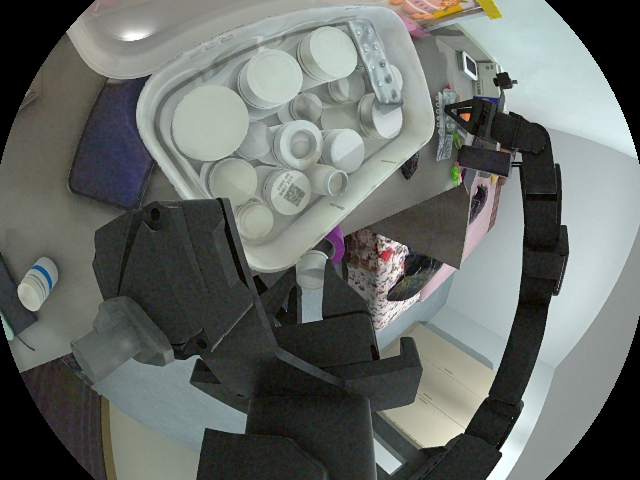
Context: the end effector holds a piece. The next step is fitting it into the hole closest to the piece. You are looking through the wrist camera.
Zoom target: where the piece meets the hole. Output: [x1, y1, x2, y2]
[250, 200, 350, 300]
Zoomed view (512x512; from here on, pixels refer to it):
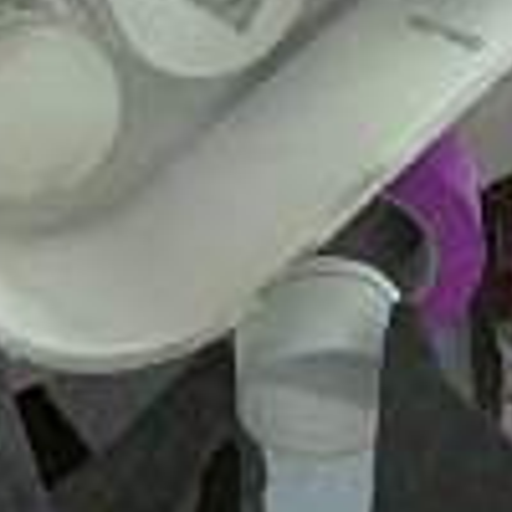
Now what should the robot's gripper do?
Swing the piece's tail end 3.9 degrees to the left and 5.2 degrees nearer to the camera, pivoting on its leading end. Shift the piece 4.5 mm to the right and 0.8 mm further from the camera. Then slide it straight in.
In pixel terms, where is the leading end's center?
[319, 319]
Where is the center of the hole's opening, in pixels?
[348, 260]
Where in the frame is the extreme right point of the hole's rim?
[430, 261]
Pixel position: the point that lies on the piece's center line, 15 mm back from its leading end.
[324, 393]
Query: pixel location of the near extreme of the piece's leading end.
[320, 257]
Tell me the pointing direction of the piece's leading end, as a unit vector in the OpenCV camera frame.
[-0.07, -0.65, 0.76]
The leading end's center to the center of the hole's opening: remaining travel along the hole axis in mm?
16.0 mm
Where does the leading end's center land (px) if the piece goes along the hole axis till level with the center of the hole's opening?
[321, 256]
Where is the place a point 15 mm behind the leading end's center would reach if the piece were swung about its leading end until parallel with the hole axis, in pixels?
[317, 387]
